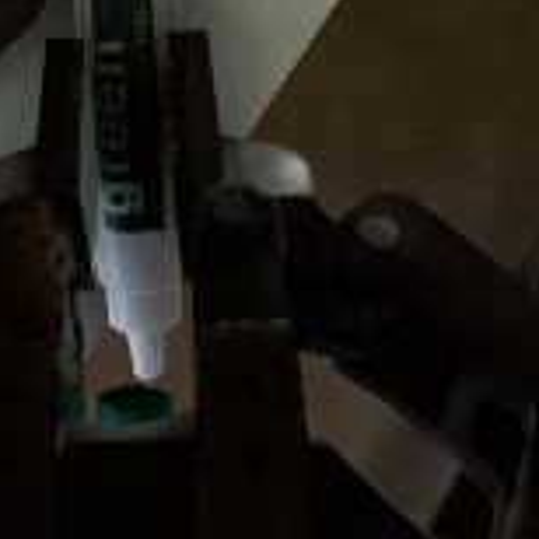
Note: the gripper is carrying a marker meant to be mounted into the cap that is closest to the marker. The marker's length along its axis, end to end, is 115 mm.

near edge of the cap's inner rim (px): (133, 410)
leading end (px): (149, 382)
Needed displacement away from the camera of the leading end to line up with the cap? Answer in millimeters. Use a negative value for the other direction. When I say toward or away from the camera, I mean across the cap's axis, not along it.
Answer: 3
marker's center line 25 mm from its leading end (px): (141, 252)
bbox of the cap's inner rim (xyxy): [98, 385, 170, 410]
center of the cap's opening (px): (134, 397)
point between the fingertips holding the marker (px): (130, 78)
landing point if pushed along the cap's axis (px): (148, 402)
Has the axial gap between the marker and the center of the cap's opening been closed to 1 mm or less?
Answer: no
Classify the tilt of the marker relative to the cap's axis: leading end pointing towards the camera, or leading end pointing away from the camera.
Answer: away
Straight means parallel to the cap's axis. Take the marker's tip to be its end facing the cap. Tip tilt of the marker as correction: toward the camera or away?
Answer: As correction, the tip should be tilted 4° toward the camera.
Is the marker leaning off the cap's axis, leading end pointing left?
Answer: no
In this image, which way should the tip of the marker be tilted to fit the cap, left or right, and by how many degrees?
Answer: Left, 4 degrees
